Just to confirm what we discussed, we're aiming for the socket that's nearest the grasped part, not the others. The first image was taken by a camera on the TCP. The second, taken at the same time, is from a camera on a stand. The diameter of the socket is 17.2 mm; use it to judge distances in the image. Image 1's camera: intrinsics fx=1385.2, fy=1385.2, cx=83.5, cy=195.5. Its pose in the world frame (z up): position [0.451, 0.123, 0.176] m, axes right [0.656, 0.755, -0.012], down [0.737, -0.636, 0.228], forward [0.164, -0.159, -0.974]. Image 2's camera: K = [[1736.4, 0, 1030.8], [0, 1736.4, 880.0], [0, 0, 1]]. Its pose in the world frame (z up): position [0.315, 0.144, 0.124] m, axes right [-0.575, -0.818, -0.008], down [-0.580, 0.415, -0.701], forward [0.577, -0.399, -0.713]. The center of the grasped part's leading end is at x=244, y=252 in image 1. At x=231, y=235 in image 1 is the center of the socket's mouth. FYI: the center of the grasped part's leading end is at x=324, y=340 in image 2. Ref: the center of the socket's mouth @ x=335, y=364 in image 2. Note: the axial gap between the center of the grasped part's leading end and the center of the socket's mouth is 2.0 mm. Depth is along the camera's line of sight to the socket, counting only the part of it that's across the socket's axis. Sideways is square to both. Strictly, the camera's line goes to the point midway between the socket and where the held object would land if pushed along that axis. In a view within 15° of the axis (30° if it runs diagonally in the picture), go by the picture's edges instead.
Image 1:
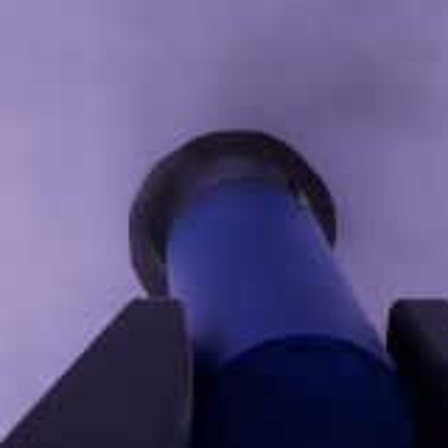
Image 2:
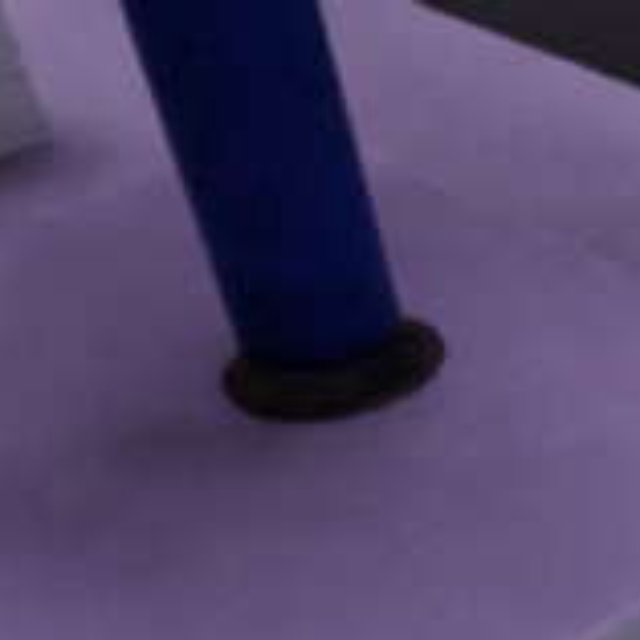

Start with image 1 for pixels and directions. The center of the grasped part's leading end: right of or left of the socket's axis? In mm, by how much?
right, 0.6 mm

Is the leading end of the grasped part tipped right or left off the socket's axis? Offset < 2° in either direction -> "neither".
neither

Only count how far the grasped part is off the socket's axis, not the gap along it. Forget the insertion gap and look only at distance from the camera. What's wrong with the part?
Too far from the camera.

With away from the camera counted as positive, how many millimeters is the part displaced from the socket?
1.5 mm
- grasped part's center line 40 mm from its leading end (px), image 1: x=286, y=392
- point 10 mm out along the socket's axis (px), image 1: x=241, y=261
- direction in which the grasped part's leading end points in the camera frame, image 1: [0.03, -0.23, 0.97]
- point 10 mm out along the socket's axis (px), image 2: x=305, y=270
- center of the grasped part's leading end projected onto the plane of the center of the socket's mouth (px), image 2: x=329, y=357
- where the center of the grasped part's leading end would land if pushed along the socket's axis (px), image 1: x=242, y=247

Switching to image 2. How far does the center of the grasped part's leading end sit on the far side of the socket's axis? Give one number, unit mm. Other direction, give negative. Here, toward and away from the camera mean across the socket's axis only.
1.6
